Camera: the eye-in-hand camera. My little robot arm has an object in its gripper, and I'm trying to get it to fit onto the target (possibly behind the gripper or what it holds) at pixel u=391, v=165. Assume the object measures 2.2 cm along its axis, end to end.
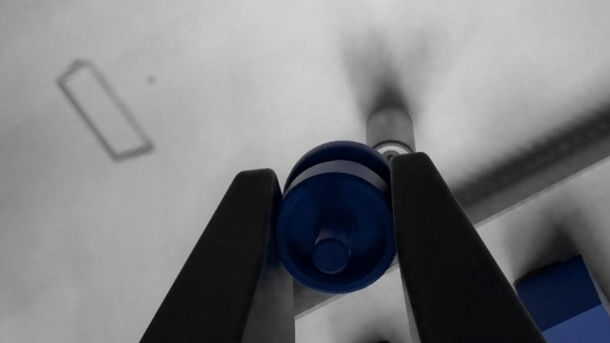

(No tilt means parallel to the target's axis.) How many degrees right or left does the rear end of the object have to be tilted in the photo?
2° right.
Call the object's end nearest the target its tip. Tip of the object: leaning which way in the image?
Right
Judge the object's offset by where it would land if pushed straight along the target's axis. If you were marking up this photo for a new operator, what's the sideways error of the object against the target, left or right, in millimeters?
Left, 6.4 mm
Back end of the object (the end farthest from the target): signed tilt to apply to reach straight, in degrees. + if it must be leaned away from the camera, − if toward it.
11°
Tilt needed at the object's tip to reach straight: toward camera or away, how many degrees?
Toward, 11°
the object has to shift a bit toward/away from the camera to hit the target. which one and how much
away, 10.1 mm
